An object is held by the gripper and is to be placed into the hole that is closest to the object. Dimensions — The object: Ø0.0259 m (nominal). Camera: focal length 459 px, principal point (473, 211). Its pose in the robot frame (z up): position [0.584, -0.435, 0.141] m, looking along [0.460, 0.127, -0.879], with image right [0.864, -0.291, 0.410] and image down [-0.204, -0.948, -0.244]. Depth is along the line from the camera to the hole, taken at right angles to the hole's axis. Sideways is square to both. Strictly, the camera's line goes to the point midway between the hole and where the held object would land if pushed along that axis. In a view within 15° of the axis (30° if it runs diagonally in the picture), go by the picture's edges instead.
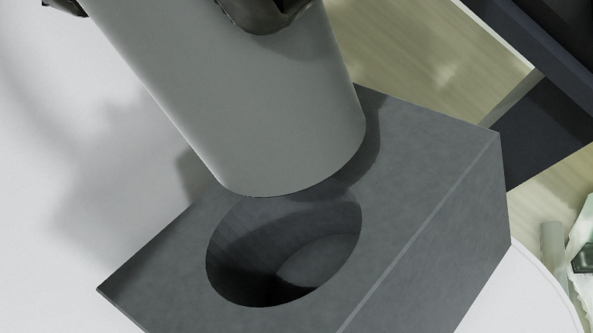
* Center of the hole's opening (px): (284, 233)
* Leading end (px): (291, 140)
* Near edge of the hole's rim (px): (318, 287)
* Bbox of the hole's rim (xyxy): [205, 174, 361, 307]
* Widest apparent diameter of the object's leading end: 160 px
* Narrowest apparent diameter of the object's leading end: 94 px
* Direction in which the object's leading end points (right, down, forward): [0.10, 0.63, 0.77]
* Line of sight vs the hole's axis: 44.3°
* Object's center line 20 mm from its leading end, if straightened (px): (226, 35)
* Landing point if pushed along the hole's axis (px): (317, 182)
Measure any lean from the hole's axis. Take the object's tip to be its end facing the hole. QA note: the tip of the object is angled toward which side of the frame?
Left
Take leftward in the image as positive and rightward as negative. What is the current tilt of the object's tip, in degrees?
2.4°
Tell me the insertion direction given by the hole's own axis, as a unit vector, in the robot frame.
[0.35, -0.50, -0.79]
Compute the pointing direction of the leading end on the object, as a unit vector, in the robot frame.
[0.32, -0.53, -0.79]
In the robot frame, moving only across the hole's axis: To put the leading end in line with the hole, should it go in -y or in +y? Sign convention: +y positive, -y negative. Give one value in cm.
-0.87
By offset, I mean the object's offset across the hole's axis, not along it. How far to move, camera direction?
6.8 mm toward the camera.
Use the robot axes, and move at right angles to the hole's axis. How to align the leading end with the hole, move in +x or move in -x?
-x
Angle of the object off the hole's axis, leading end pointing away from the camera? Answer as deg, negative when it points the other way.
-1.1
